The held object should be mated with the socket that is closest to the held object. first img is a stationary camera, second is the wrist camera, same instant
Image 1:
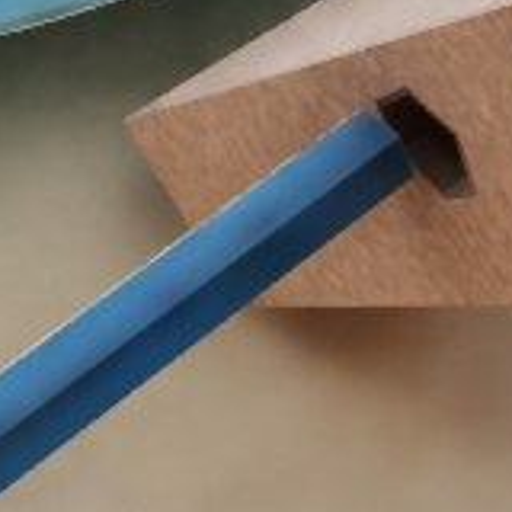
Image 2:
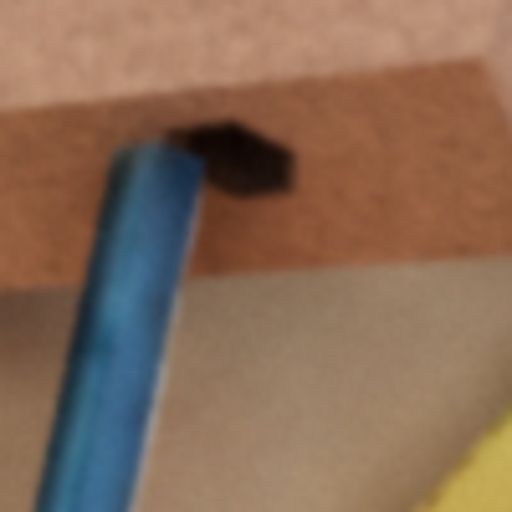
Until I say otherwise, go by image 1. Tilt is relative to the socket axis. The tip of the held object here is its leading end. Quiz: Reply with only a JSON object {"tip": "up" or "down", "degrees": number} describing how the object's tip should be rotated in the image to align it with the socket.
{"tip": "down", "degrees": 3}
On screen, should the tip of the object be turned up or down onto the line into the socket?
down
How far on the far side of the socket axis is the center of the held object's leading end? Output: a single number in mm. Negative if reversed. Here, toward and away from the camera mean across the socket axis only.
5.1
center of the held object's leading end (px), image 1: (383, 140)
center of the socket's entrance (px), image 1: (427, 144)
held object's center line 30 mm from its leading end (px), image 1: (65, 378)
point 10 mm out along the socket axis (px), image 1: (322, 214)
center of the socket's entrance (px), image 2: (235, 160)
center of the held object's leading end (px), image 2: (163, 162)
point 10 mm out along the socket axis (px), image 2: (207, 276)
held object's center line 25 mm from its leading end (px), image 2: (97, 467)
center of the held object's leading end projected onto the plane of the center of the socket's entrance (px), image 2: (164, 157)
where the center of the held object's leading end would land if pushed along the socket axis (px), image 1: (388, 138)
